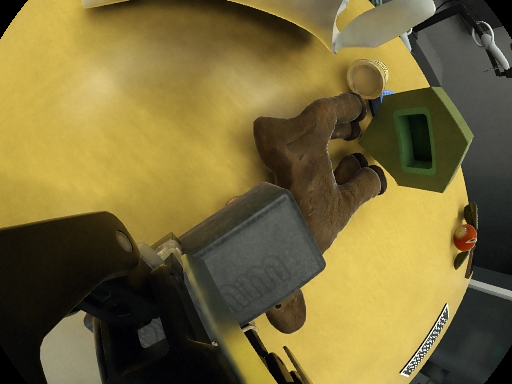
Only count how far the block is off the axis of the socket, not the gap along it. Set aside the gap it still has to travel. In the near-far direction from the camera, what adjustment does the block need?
Move it farther from the camera.
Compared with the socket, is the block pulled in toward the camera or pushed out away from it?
Pulled in
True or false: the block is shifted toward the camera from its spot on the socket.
True
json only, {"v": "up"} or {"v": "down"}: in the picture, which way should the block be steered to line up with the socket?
{"v": "up"}
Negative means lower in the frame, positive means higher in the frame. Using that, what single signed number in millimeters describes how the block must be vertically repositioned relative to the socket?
+11.2 mm
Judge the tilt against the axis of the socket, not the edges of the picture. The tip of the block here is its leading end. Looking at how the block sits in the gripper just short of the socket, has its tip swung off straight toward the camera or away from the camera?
Its tip has swung 9° toward the camera.
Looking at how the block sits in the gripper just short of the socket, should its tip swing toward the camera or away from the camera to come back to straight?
Its tip should swing 9° away from the camera.
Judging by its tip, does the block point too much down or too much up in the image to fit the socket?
up
